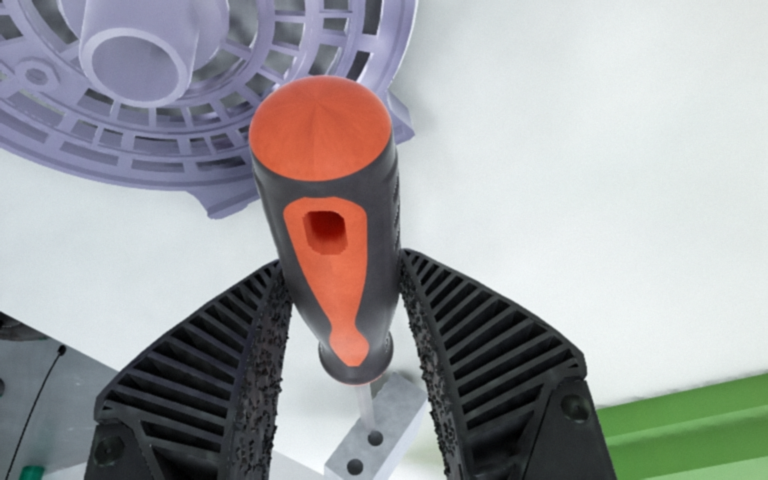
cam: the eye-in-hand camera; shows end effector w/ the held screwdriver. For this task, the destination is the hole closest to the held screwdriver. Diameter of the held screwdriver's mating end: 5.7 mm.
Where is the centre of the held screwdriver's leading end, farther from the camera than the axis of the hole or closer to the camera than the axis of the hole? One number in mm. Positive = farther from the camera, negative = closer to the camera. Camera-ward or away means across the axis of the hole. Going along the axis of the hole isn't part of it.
-1
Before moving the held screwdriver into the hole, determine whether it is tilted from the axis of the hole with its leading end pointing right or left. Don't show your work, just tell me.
Right
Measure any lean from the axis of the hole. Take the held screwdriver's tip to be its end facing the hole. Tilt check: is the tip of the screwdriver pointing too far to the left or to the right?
right
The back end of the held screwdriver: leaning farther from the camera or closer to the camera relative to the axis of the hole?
Closer
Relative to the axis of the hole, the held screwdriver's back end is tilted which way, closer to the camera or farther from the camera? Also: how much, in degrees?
Closer, 8.5°
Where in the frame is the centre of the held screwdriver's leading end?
[369, 431]
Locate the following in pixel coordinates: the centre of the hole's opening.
[375, 438]
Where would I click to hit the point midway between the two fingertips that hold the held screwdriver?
[342, 239]
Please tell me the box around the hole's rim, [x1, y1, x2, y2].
[367, 430, 383, 446]
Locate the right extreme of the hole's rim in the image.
[383, 439]
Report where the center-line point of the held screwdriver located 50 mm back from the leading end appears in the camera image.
[364, 397]
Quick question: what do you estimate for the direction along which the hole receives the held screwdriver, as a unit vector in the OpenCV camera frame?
[-0.08, 0.67, 0.74]
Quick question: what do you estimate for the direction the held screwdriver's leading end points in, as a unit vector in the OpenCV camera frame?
[0.02, 0.57, 0.82]
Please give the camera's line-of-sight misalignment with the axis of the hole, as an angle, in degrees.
22.0°
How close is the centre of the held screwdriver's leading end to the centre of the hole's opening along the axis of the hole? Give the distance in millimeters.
8 mm
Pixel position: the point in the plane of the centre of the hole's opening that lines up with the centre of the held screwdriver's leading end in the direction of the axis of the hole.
[368, 438]
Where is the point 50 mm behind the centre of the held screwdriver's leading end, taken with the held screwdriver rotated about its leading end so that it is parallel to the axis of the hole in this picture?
[377, 380]
